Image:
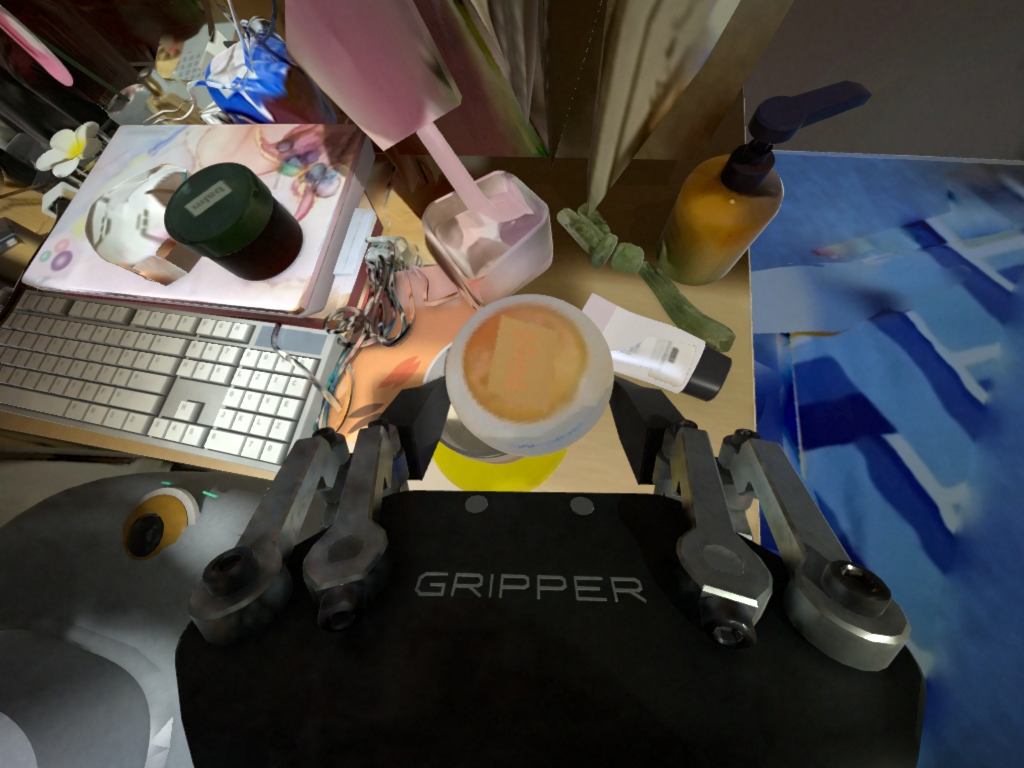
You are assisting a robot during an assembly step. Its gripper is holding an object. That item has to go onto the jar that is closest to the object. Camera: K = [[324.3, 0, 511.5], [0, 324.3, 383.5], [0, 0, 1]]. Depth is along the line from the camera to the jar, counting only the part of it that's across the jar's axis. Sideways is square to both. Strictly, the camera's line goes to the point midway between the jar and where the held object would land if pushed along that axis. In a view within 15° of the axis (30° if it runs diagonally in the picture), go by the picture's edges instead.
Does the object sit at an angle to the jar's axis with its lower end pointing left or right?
Left

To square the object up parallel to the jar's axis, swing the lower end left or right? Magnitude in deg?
Right, 3°

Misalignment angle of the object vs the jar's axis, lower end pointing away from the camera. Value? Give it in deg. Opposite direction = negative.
3

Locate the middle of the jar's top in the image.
(482, 390)

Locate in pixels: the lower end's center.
(528, 378)

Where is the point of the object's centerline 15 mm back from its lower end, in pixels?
(528, 368)

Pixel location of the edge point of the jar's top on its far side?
(457, 338)

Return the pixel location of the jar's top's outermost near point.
(511, 449)

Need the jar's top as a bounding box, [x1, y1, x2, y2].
[421, 331, 547, 456]

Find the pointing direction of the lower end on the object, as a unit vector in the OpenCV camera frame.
[0.05, 0.27, 0.96]

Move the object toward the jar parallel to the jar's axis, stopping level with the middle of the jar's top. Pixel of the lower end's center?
(529, 382)

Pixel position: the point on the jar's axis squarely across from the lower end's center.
(479, 386)
